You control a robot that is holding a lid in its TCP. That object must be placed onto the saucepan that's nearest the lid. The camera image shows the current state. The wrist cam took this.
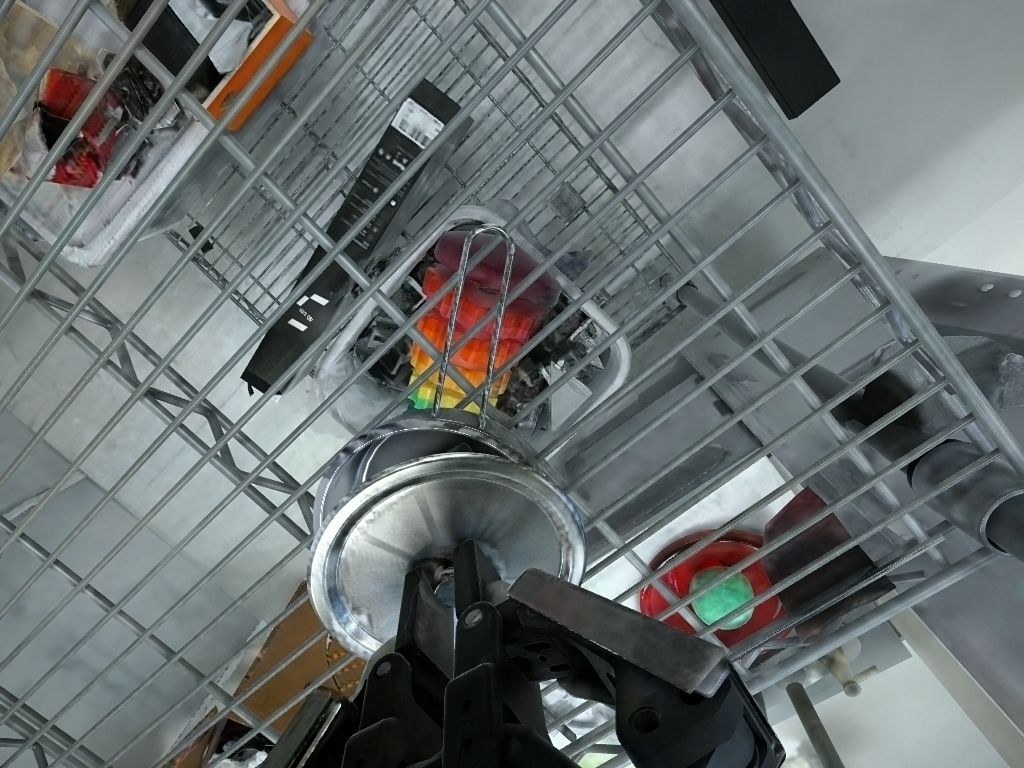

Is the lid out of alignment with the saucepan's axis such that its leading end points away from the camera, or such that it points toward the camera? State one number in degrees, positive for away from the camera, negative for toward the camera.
-1
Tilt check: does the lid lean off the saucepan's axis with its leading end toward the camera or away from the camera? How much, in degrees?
toward, 1°
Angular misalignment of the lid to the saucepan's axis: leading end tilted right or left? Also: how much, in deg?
left, 15°
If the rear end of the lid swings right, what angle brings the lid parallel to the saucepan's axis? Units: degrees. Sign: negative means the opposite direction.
-15
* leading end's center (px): (453, 570)
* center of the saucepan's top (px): (434, 536)
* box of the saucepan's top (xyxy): [312, 420, 560, 637]
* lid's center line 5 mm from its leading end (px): (454, 580)
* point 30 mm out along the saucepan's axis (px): (416, 587)
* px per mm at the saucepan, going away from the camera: 2.1
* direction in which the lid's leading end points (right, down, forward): [-0.17, -0.39, 0.90]
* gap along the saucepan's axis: 19.0 mm
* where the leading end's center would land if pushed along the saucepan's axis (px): (461, 540)
